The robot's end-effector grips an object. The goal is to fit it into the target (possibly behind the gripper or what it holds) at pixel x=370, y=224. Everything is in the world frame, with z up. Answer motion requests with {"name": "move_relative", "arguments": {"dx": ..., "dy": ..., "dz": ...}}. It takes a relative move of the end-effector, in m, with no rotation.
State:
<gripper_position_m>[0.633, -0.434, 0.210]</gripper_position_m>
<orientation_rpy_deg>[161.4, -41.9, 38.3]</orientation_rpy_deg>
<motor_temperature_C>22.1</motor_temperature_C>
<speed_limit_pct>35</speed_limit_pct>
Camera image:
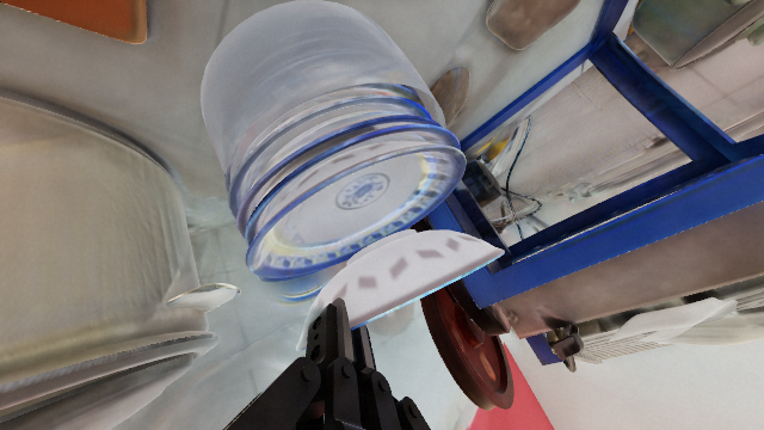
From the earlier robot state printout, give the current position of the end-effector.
[0.633, -0.434, 0.210]
